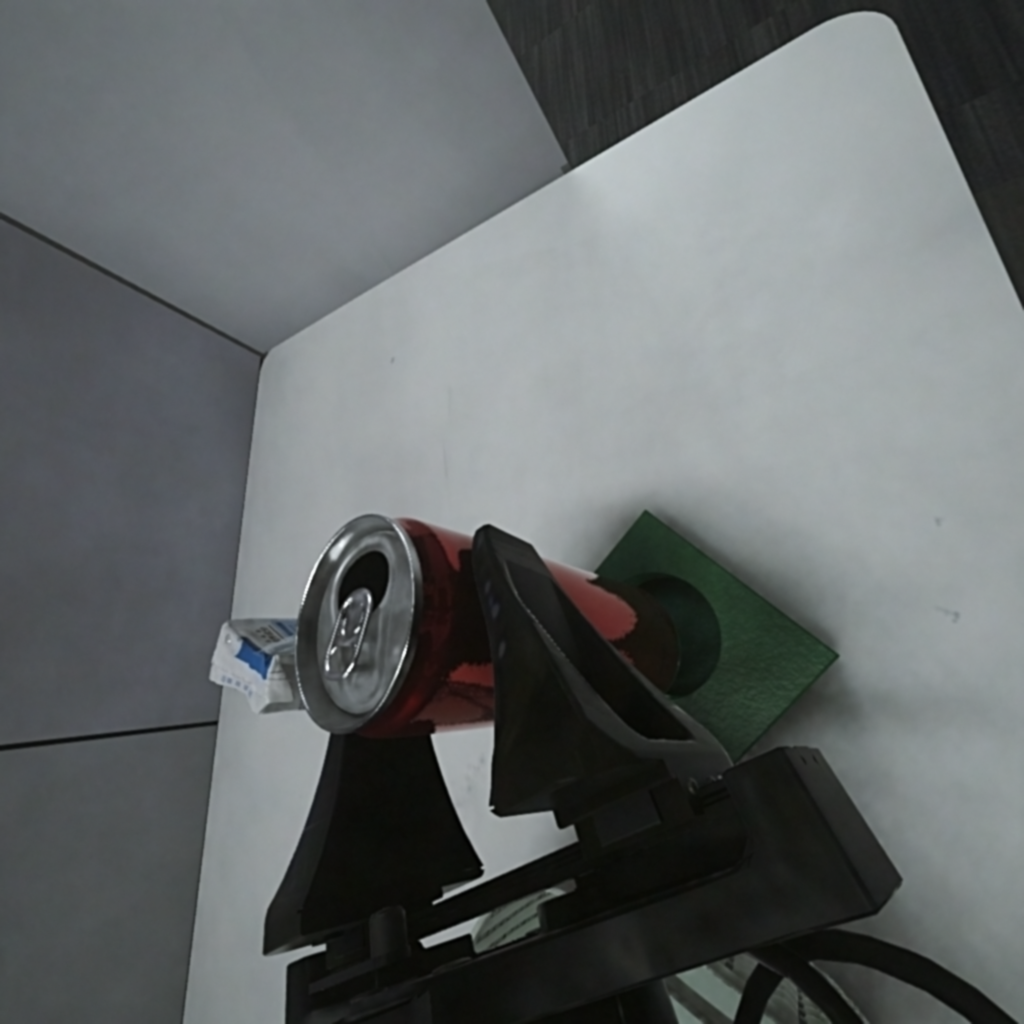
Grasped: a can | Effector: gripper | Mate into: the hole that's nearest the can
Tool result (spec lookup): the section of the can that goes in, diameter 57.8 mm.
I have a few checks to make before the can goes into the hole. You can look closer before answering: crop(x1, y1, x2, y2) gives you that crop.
crop(270, 280, 850, 860)
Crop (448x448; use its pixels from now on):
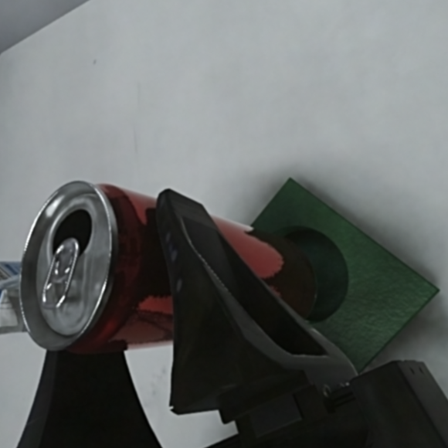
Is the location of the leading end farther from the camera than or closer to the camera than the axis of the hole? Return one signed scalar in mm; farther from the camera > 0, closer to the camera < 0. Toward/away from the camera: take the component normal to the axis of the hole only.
11.5
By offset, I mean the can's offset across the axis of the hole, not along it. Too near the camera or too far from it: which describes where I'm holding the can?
Too far from it.
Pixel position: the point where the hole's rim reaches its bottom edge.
(300, 325)
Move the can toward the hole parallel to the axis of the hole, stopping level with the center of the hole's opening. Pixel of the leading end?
(279, 283)
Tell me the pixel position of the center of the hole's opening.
(296, 273)
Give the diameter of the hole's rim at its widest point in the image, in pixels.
102
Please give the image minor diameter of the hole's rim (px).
94
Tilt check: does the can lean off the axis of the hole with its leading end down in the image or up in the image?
Down
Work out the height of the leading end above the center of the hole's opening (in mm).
5.9
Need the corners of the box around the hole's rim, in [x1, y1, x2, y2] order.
[251, 225, 348, 325]
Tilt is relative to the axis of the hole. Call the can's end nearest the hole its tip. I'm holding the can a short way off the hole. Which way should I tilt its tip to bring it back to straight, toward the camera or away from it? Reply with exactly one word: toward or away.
away
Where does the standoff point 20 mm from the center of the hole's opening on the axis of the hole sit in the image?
(287, 273)
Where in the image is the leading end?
(276, 283)
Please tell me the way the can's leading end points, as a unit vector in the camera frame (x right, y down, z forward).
[0.66, 0.25, 0.71]
